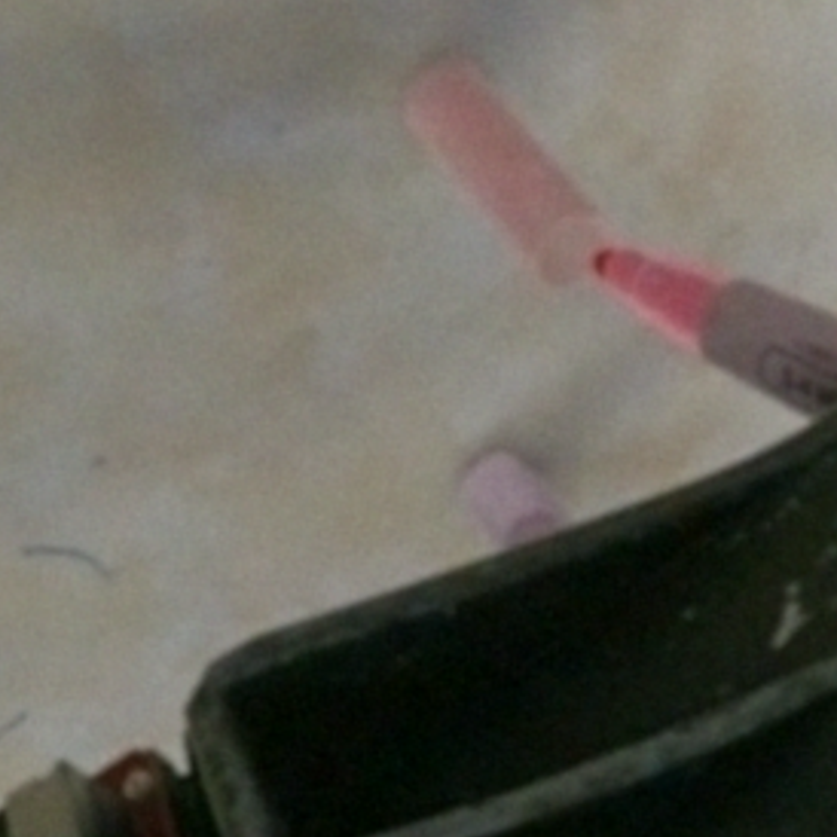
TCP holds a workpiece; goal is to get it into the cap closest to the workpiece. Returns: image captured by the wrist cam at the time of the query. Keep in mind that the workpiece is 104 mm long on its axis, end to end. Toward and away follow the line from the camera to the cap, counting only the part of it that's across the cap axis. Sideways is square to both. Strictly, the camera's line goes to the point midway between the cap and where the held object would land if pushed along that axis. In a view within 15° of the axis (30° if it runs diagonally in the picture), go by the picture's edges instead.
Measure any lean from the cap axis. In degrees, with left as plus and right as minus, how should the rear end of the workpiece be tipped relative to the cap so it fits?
+15°

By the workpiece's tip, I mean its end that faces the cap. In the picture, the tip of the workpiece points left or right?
left

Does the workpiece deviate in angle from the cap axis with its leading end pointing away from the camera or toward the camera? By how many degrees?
11° away

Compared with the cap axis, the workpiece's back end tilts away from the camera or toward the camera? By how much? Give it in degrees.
11° toward

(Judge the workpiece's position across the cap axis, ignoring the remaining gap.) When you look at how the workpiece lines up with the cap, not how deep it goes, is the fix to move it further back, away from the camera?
Yes

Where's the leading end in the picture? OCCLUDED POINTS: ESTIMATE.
x=594, y=256

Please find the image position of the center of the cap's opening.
x=574, y=252

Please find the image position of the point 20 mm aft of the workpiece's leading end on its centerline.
x=697, y=306

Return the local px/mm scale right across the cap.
7.6

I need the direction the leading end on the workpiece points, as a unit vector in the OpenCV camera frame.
[-0.63, -0.24, 0.74]

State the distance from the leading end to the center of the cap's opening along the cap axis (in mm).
6.1

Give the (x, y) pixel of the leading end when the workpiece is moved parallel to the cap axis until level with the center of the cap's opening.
x=571, y=229
